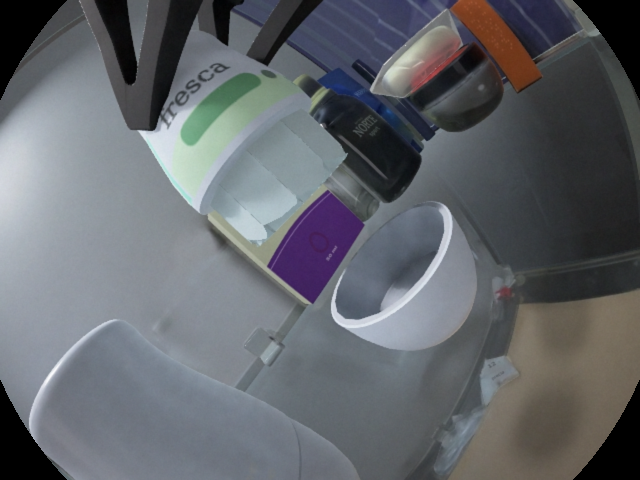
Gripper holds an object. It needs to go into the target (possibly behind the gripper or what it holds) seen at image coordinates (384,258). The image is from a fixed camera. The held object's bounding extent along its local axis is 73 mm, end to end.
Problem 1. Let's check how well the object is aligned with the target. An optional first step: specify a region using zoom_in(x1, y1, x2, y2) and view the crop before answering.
zoom_in(60, 20, 440, 400)
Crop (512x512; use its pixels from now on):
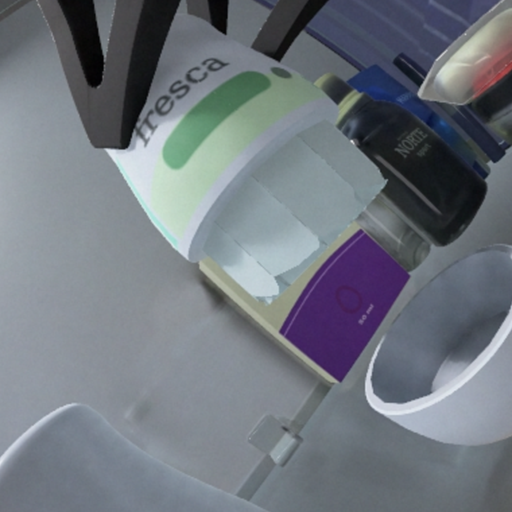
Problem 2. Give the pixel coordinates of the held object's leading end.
(324, 241)
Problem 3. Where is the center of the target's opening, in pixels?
(437, 320)
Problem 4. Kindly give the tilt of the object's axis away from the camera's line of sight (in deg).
87
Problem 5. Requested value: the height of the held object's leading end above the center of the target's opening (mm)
33.5
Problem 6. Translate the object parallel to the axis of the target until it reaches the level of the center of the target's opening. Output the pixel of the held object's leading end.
(414, 322)
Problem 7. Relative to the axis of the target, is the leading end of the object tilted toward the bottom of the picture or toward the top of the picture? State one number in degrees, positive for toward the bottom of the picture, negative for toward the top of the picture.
2
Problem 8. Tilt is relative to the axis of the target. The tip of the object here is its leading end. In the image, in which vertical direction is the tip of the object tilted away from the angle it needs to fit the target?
Down
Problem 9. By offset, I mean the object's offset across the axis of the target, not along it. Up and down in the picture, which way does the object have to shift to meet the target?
Up
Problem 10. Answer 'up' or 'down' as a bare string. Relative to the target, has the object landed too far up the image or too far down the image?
down
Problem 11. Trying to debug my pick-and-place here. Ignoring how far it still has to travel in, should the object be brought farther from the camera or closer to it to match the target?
Closer
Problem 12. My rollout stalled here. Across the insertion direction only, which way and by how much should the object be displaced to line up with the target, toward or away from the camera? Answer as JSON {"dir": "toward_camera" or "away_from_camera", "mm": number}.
{"dir": "toward_camera", "mm": 10.0}
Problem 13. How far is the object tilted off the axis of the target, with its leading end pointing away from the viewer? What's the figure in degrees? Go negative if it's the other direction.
2
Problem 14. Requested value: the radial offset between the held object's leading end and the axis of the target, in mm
11.0
